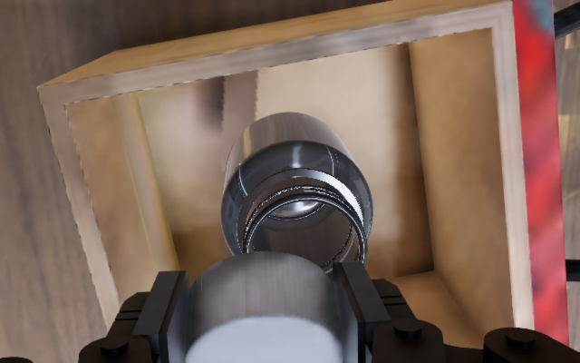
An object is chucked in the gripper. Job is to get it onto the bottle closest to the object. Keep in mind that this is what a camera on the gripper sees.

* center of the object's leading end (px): [262, 301]
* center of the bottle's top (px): [305, 254]
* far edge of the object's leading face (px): [270, 343]
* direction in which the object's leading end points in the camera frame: [-0.07, -0.66, 0.75]
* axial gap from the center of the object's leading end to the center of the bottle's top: 9 mm
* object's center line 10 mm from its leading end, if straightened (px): [263, 321]
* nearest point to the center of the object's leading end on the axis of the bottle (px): [309, 268]
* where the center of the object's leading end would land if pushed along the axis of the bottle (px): [261, 285]
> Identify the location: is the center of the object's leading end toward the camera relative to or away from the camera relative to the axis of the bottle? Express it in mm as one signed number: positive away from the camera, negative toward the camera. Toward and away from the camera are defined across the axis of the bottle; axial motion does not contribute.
7
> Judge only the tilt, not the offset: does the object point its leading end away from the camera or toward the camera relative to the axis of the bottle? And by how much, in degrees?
24 degrees toward
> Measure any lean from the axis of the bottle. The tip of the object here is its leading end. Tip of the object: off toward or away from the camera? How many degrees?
Toward, 24°
